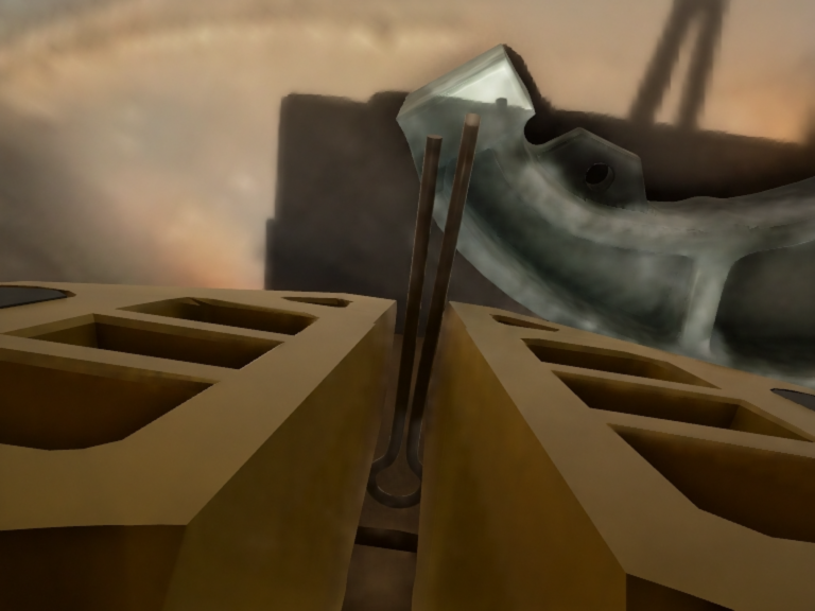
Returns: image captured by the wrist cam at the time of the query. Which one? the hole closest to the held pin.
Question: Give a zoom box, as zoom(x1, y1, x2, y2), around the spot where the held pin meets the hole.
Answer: zoom(180, 231, 560, 611)
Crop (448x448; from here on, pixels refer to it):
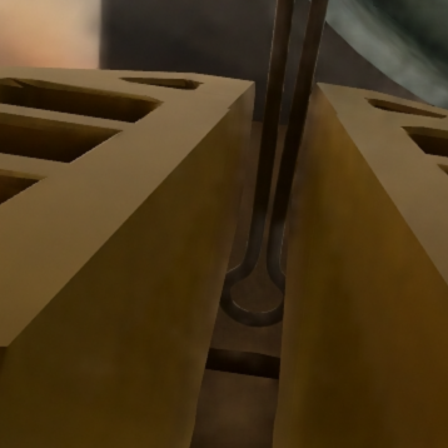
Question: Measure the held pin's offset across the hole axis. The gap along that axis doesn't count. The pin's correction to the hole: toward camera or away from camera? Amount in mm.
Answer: Toward camera, 2.8 mm.
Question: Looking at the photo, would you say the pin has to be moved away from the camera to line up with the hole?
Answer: No
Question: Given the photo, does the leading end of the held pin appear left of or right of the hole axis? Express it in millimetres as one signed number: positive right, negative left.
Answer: 0.3
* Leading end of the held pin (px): (251, 324)
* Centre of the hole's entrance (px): (243, 362)
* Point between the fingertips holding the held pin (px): (278, 153)
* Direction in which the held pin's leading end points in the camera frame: [-0.12, 0.87, 0.47]
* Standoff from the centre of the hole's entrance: 2.6 mm
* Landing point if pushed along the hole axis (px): (249, 342)
